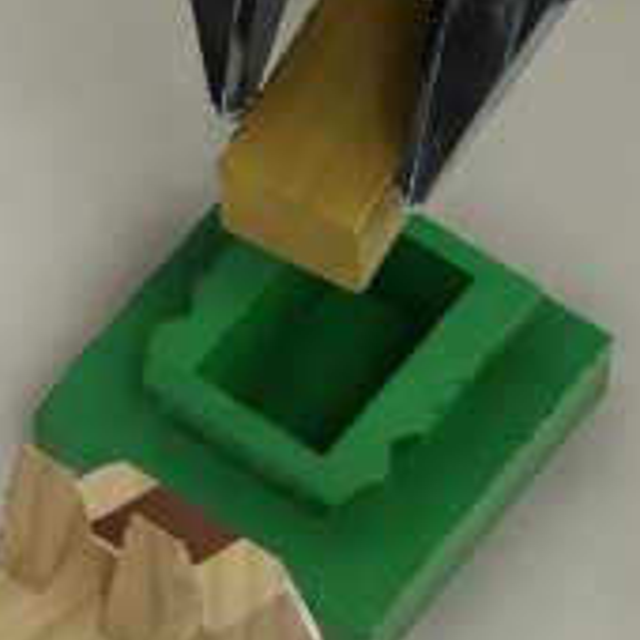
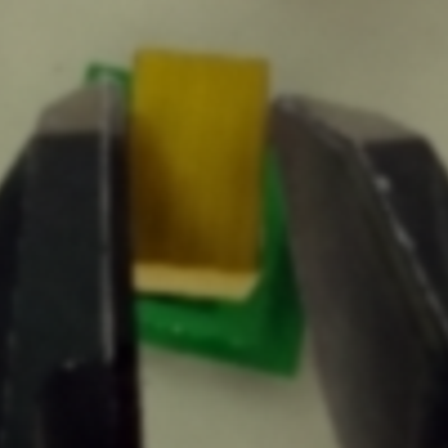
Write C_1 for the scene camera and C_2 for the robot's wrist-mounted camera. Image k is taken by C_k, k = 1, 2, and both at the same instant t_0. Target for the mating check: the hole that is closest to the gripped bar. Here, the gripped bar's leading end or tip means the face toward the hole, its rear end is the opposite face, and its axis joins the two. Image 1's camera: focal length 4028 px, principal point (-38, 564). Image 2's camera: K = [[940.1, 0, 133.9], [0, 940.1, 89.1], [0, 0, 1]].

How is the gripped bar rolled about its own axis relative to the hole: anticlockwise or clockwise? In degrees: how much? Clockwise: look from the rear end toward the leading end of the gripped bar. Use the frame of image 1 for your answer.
7 deg anticlockwise
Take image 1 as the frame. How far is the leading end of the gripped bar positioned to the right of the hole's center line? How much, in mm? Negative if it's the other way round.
2
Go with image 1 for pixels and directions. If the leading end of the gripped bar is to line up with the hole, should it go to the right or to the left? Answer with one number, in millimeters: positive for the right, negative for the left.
-2
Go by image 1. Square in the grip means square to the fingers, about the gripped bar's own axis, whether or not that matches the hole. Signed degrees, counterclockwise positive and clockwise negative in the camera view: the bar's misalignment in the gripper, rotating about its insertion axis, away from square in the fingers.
-8°
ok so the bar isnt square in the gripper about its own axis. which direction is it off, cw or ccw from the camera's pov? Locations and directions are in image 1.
cw
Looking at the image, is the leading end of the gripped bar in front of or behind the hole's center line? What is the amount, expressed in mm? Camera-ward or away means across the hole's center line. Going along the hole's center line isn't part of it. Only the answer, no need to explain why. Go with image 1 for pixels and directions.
0 mm
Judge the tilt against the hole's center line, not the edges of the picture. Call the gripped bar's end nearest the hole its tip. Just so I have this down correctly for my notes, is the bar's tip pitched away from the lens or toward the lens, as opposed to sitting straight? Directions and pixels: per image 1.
Away
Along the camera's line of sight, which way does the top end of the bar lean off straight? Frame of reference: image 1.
Toward the camera
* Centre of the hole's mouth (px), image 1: (334, 324)
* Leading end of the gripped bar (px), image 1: (354, 159)
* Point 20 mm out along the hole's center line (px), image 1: (336, 222)
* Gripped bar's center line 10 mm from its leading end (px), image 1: (351, 112)
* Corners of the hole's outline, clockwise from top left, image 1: (344, 195), (478, 277), (323, 458), (189, 372)
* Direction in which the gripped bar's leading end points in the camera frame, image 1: [0.12, 0.35, 0.93]
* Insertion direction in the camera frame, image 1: [0.07, 0.47, 0.88]
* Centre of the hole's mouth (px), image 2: (188, 218)
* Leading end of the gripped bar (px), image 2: (189, 190)
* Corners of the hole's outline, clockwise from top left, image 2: (152, 124), (258, 147), (225, 318), (114, 293)
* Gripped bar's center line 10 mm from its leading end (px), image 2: (193, 166)
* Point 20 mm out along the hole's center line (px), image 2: (196, 201)
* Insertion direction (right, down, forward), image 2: [0.00, 0.25, 0.97]
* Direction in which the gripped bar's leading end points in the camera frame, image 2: [0.01, 0.37, 0.93]
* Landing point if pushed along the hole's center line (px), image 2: (177, 220)
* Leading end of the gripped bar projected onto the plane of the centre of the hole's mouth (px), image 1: (349, 328)
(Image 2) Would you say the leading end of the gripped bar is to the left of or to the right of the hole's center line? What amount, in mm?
2 mm left
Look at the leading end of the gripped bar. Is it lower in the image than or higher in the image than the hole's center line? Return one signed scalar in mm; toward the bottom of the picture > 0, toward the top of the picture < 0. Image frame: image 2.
0
